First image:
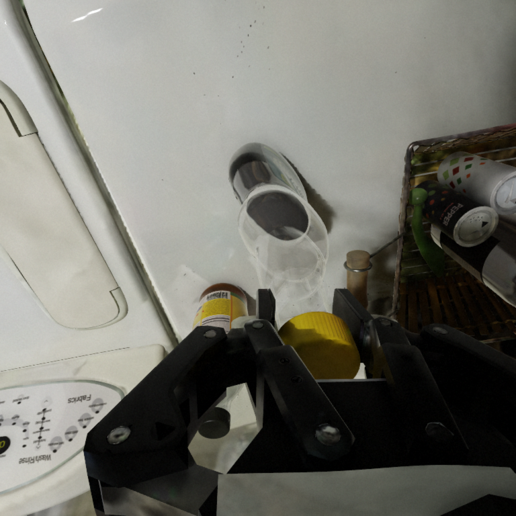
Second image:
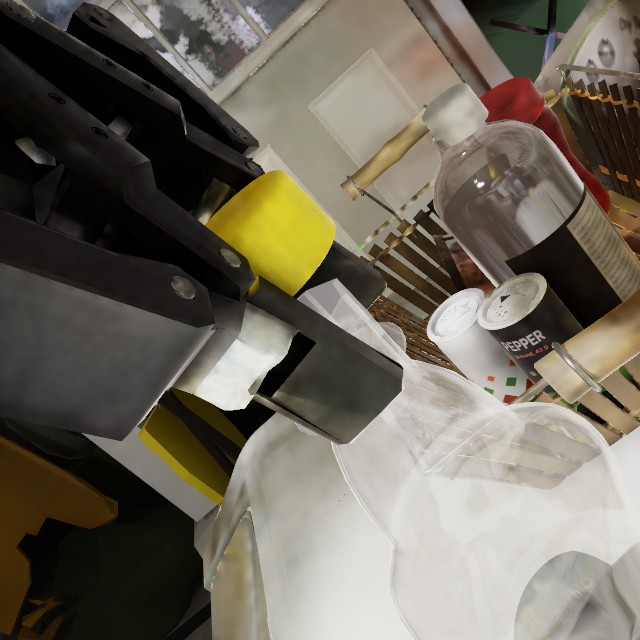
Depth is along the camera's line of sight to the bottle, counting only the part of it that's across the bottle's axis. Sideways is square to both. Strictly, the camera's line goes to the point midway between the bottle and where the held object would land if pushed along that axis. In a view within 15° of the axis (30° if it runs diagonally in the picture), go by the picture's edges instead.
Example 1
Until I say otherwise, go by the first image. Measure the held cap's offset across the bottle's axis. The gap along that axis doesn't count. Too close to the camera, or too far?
Too far.
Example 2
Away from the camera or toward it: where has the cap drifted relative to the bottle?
Away from it
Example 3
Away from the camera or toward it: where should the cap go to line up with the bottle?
Toward it
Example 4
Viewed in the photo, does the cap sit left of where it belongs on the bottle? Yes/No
No
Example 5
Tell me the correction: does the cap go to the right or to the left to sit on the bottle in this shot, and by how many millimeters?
To the left, 0.8 millimeters
